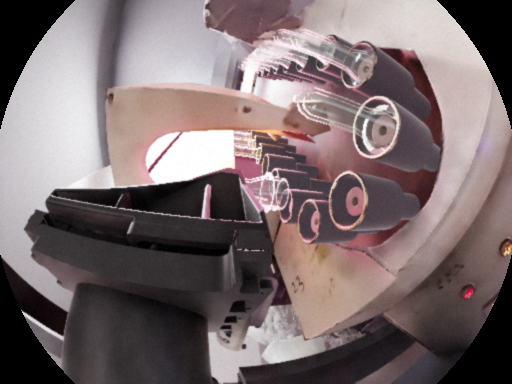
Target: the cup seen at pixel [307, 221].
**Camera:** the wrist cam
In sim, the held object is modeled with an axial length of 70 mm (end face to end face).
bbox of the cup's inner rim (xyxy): [298, 202, 317, 241]
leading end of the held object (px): (282, 194)
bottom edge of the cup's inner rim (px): (305, 241)
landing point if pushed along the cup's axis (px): (312, 197)
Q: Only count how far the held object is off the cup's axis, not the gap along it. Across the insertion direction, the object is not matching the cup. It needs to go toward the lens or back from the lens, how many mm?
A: Back from the lens, 5.3 mm.
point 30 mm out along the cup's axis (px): (275, 220)
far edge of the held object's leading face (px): (276, 194)
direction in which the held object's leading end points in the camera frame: [0.96, 0.10, 0.26]
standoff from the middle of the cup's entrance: 27.6 mm
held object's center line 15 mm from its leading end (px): (263, 192)
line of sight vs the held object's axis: 67 degrees
